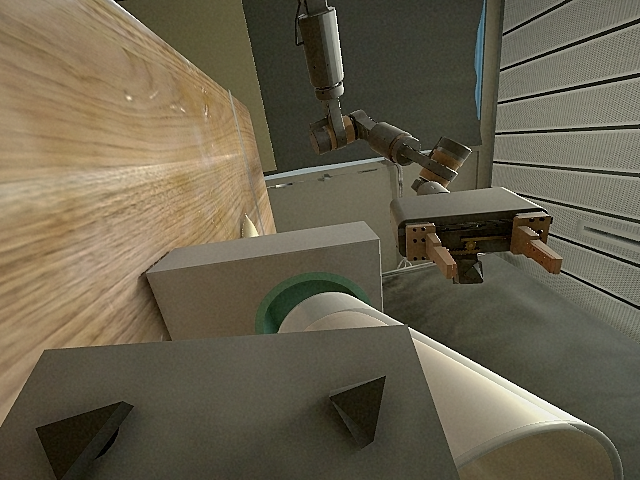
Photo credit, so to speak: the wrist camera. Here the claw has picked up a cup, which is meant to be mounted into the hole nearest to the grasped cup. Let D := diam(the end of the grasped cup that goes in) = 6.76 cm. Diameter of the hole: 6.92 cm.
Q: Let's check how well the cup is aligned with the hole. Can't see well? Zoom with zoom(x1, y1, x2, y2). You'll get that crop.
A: zoom(200, 190, 420, 410)
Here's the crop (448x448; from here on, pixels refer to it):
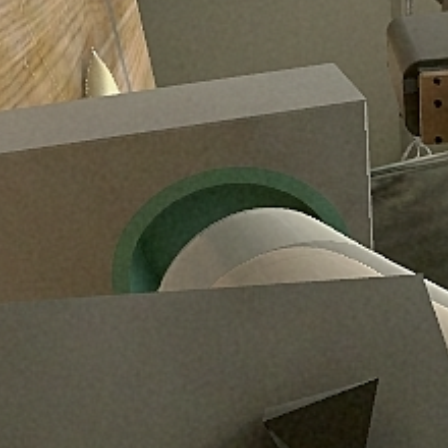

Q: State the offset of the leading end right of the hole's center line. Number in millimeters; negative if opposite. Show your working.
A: Leading end at [255, 301], hole at [235, 276]
Gap along the axis ≈ 21.5 mm
Pushed straight in, it lands at [248, 256]
Its miss has a component of 15.4 px right
Scale that way ≈ 3.04 px/mm
Offset = 15.4 / 3.04 = 5.1 mm
Final answer: +5.1

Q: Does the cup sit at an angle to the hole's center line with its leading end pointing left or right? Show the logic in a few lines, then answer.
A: Leading end at [255, 301]
10 mm back along its center line: [266, 321]
If it were straight, that would be at [259, 326]
The difference has a component of 8.2 px right
At about 3.67 px/mm, that's 8.2 / 3.67 = 2.2 mm
Its rear end leans asin(2.2 / 10) = 13° that way, so its leading end points left
Final answer: Left

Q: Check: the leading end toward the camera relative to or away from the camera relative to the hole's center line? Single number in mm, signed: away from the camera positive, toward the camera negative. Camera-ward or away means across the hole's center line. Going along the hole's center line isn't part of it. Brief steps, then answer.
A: Leading end at [255, 301], hole at [235, 276]
Gap along the axis ≈ 21.5 mm
Pushed straight in, it lands at [248, 256]
Its miss has a component of 17.4 px toward the camera
Scale that way ≈ 2.53 px/mm
Offset = 17.4 / 2.53 = 6.9 mm
Final answer: -6.9

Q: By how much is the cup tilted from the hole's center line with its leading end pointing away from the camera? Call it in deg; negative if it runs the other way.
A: +6

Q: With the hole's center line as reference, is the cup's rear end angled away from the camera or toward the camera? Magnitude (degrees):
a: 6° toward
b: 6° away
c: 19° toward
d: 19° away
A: a

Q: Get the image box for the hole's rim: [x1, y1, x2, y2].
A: [129, 183, 337, 357]

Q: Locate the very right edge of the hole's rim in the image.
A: [337, 260]

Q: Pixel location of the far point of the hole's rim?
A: [246, 356]

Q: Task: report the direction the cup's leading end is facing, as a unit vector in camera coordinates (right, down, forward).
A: [-0.30, -0.21, 0.93]
